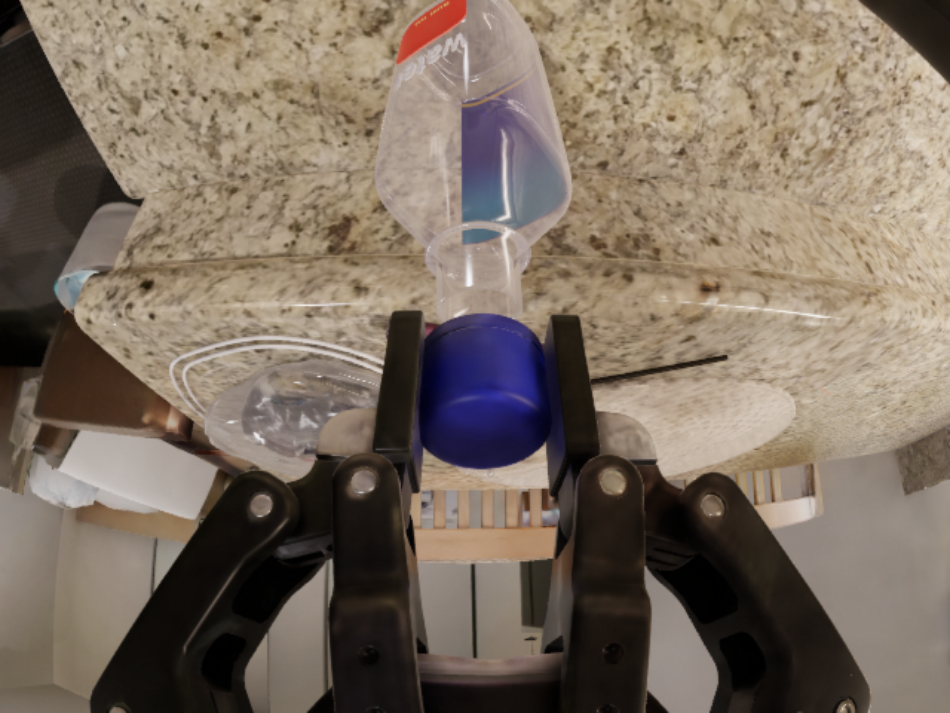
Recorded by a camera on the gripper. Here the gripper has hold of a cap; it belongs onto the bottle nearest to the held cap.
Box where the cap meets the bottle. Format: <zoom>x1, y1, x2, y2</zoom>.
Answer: <zoom>310, 120, 690, 500</zoom>
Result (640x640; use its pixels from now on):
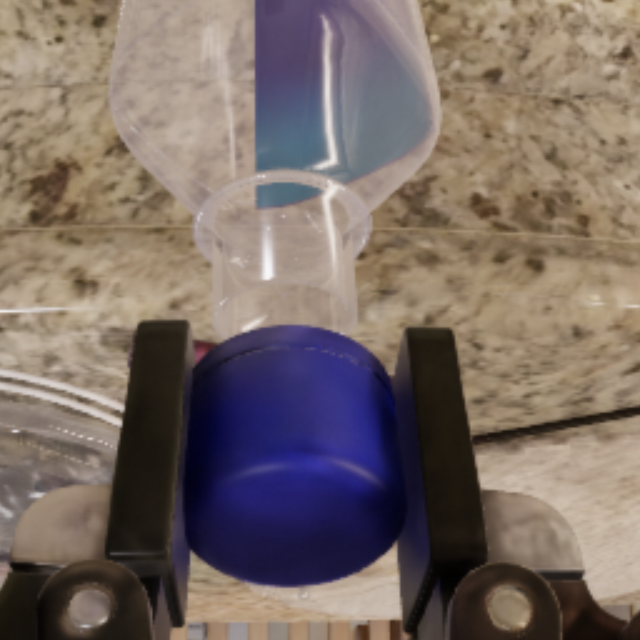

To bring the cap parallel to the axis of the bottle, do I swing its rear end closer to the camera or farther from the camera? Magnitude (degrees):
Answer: farther, 17°

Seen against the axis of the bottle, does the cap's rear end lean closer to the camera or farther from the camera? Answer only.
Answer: closer

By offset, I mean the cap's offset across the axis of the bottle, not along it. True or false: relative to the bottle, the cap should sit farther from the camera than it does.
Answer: True

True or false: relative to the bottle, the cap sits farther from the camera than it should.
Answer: False

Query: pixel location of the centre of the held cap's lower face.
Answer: (288,403)

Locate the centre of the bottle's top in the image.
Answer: (284,320)

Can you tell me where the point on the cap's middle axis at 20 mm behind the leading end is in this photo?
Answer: (291,514)

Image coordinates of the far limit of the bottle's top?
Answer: (285,356)

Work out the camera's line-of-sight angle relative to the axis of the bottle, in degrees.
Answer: 58°

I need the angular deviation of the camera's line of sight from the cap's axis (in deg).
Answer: 46°

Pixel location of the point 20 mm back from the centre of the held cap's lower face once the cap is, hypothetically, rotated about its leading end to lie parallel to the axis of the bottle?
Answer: (291,534)

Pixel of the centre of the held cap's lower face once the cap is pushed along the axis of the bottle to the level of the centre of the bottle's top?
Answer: (285,281)

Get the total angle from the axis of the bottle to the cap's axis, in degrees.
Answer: 17°
